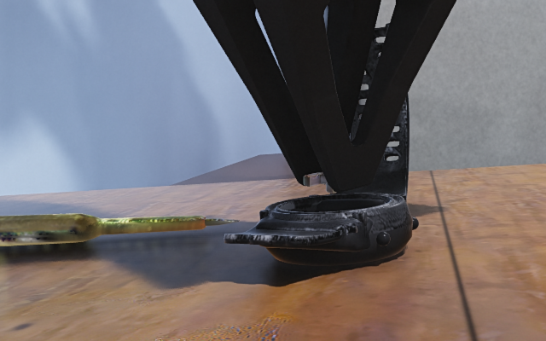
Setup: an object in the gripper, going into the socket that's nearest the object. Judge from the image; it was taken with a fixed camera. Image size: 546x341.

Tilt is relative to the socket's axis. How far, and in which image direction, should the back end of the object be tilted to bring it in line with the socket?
4.5° to the left

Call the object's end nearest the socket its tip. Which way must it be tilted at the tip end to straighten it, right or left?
right

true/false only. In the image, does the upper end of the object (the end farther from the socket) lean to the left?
false

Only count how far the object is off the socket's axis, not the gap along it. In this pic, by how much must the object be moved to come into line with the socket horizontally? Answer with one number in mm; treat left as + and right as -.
-0.8 mm

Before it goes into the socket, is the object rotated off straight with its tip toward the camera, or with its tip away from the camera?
It's rotated with its tip away from the camera.

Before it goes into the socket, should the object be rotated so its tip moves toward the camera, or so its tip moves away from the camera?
It should be rotated so its tip moves toward the camera.
